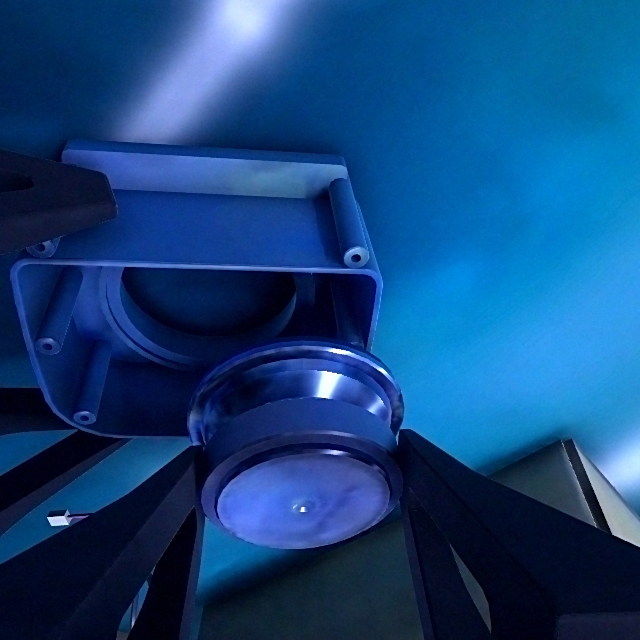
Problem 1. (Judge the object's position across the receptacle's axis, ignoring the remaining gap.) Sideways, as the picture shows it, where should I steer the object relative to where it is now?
Further left

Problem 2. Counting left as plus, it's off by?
-22 mm

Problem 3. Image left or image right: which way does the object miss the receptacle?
Image right

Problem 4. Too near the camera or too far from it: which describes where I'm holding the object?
Too far from it.

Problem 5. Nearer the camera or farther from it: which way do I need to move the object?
Nearer the camera.

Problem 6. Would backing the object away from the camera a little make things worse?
Yes
